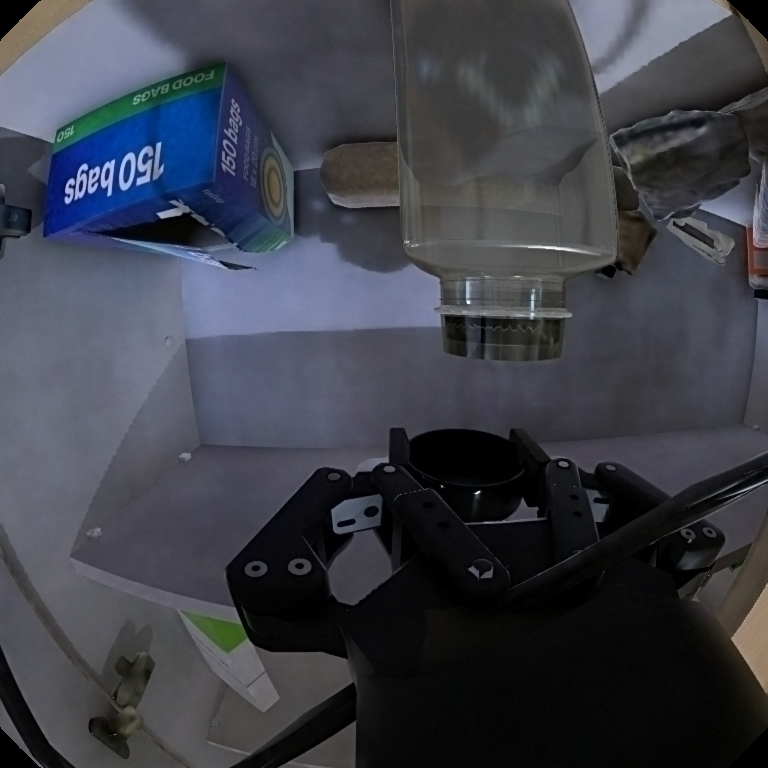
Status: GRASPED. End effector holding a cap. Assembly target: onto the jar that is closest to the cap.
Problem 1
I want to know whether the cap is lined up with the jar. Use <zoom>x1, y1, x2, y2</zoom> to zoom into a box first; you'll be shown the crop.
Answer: <zoom>270, 170, 630, 530</zoom>
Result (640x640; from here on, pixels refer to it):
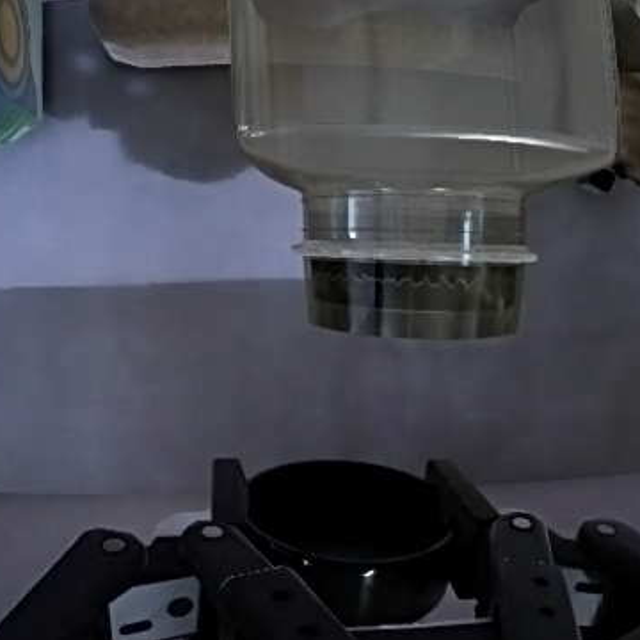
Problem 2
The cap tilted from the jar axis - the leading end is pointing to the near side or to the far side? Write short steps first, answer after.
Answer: Leading end at (348,502)
10 mm back along its center line: (344,538)
If it were straight, that would be at (346,539)
The difference has a component of 0.7 px to the far side
At about 1.89 px/mm, that's 0.7 / 1.89 = 0.4 mm
Its tail end leans asin(0.4 / 10) = 2° that way, so its leading end points to the near side
Final answer: Near side
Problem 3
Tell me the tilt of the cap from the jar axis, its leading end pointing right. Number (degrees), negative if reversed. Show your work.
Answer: Leading end at (348,502)
10 mm back along its center line: (344,538)
If it were straight, that would be at (346,539)
The difference has a component of 2.2 px left
At about 4.05 px/mm, that's 2.2 / 4.05 = 0.5 mm
Its tail end leans asin(0.5 / 10) = 3° that way, so its leading end points right
Final answer: 3
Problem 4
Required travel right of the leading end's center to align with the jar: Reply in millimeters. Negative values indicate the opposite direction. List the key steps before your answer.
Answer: Leading end at (348,502), jar at (413,322)
Gap along the axis ≈ 42.7 mm
Pushed straight on, it lands at (355,324)
Its miss has a component of 57.6 px left
Scale that way ≈ 4.41 px/mm
Offset = 57.6 / 4.41 = 13.1 mm
Final answer: 13.1
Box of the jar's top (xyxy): [308, 309, 518, 340]
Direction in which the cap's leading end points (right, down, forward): [0.02, -0.96, -0.28]
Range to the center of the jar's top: 14.6 cm
